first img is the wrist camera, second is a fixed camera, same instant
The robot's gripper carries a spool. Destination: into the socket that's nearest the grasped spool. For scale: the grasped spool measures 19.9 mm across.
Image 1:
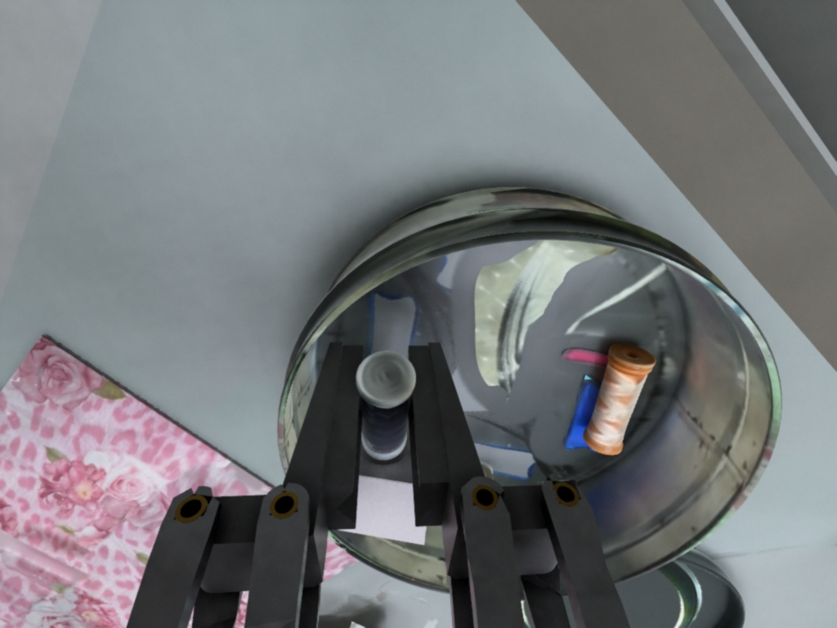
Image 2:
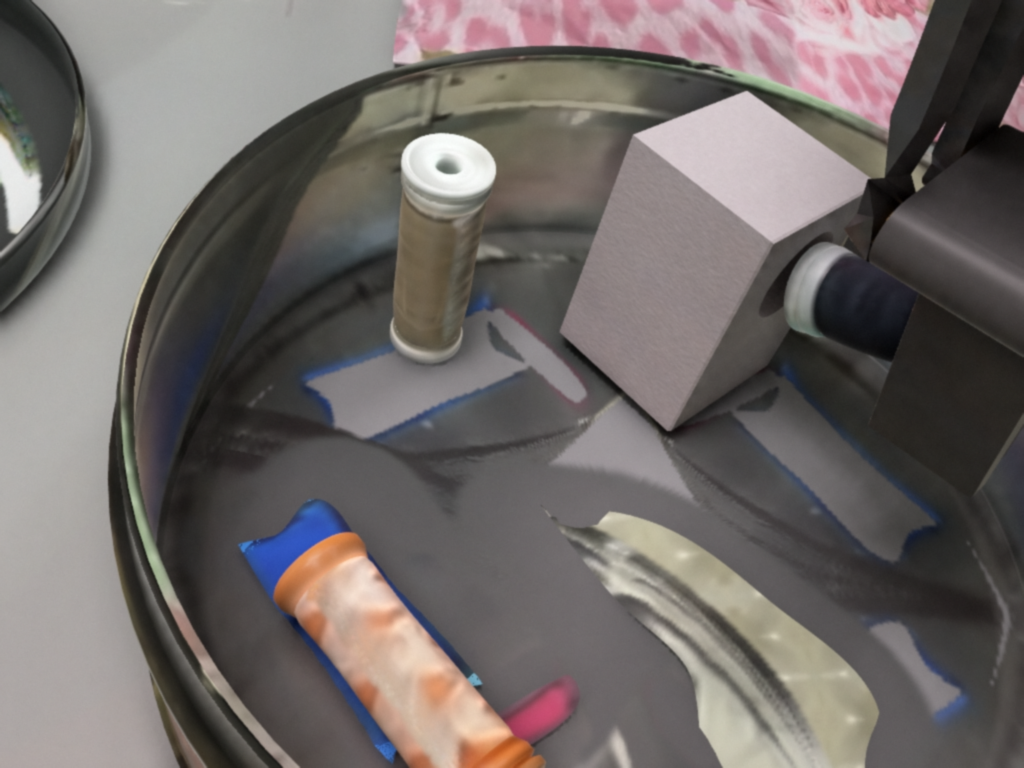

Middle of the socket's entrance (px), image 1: [384, 444]
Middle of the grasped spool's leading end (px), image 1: [384, 437]
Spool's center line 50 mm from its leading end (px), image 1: [385, 387]
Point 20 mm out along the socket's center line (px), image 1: [384, 409]
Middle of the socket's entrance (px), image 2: [796, 275]
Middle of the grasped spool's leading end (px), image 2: [811, 286]
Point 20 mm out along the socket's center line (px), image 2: [869, 332]
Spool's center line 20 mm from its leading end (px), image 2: [893, 313]
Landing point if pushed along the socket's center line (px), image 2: [796, 275]
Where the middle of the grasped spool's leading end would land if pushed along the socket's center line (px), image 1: [384, 444]

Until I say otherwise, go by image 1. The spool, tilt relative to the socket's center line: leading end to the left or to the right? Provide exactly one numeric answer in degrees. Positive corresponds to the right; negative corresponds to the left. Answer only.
-0.4

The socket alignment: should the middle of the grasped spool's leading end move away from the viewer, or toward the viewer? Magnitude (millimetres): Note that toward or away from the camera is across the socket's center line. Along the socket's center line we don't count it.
Away, 0.1 mm

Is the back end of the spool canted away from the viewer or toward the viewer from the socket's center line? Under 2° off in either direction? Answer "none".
Toward

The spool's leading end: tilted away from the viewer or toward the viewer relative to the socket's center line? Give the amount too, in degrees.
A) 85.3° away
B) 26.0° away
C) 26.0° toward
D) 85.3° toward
B
